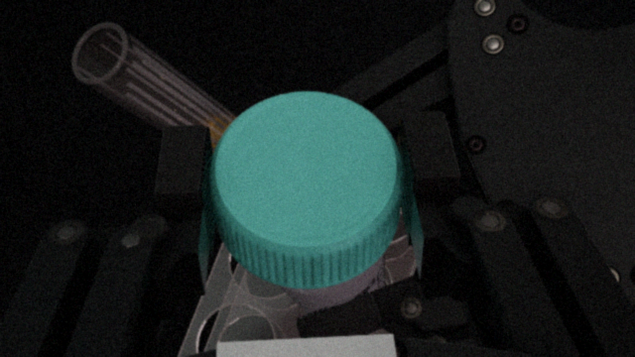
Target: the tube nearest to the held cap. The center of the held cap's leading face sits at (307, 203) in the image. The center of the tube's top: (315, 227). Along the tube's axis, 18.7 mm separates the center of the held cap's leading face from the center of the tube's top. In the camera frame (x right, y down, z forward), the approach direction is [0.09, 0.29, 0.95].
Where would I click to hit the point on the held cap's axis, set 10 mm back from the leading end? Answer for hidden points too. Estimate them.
(306, 175)
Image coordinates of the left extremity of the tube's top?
(248, 228)
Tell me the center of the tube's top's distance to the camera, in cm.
15.6 cm
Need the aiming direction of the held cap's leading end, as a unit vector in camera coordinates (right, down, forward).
[0.01, 0.51, 0.86]
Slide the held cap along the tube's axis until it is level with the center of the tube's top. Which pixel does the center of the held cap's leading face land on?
(316, 226)
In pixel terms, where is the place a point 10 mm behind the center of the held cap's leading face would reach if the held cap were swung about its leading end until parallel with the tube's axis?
(301, 188)
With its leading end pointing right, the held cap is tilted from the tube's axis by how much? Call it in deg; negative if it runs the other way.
-5
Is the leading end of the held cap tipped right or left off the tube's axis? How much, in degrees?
5° left
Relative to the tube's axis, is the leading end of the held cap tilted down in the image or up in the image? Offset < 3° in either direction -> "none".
down
